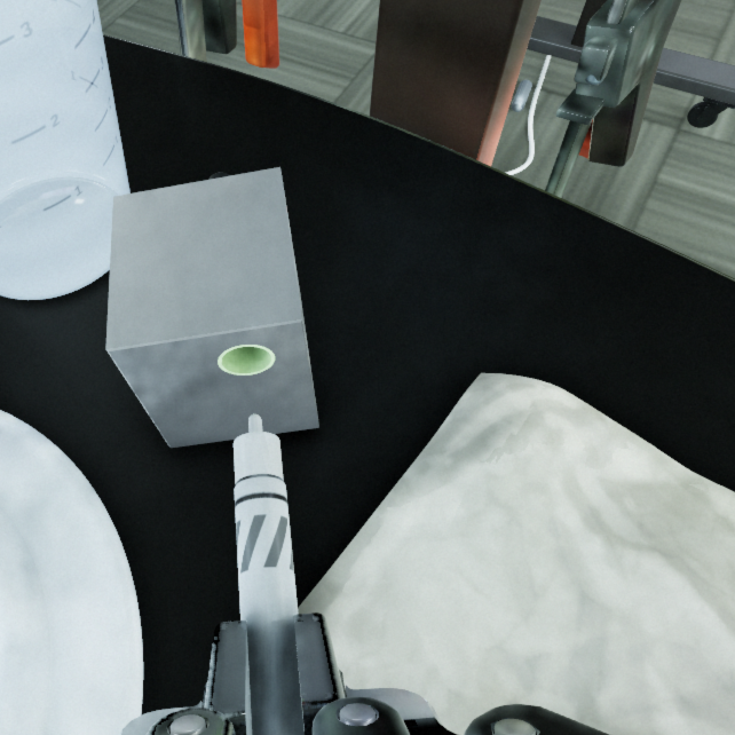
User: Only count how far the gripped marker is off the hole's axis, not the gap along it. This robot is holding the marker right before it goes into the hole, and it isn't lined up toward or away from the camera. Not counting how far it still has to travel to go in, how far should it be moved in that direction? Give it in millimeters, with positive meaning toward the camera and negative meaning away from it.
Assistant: +3 mm
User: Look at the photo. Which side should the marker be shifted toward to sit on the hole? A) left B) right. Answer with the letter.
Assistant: A
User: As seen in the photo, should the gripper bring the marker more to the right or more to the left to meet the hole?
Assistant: It should bring it more to the left.
